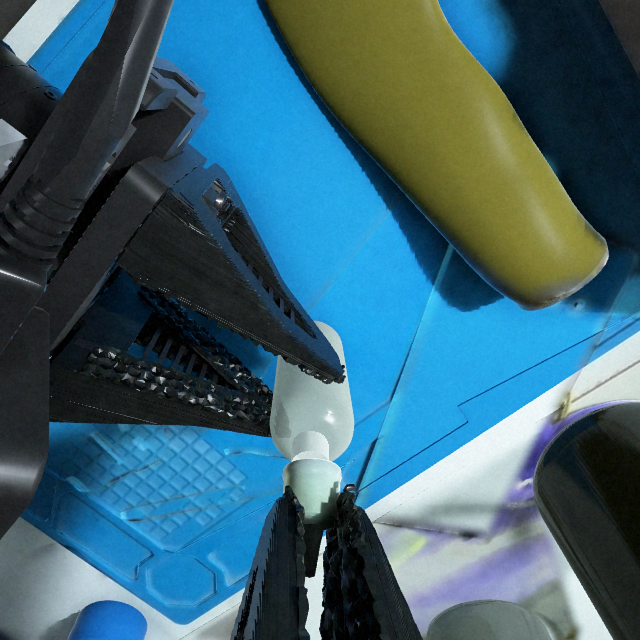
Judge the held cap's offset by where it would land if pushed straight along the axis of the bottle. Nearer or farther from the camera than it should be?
nearer
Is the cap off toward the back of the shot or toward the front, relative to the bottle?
Toward the front
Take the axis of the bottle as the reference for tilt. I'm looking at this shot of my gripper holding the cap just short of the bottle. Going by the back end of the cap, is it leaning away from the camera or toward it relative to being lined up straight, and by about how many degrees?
Away from the camera, 25°
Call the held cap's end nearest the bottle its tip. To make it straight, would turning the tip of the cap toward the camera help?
No
